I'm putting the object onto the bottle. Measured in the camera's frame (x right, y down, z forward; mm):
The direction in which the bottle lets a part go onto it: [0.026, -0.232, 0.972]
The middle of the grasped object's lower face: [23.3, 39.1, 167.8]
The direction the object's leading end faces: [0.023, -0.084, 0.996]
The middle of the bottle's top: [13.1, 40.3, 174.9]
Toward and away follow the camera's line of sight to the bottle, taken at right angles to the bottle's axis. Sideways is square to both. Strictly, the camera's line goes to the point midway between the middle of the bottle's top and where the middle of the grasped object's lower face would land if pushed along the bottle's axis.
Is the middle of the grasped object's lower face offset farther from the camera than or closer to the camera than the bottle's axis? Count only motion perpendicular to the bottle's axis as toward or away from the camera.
closer
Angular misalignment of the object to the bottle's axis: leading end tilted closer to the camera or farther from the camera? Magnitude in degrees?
farther, 8°
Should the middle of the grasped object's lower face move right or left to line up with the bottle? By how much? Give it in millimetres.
left, 10.7 mm
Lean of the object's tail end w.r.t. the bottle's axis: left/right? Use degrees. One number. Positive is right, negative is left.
2
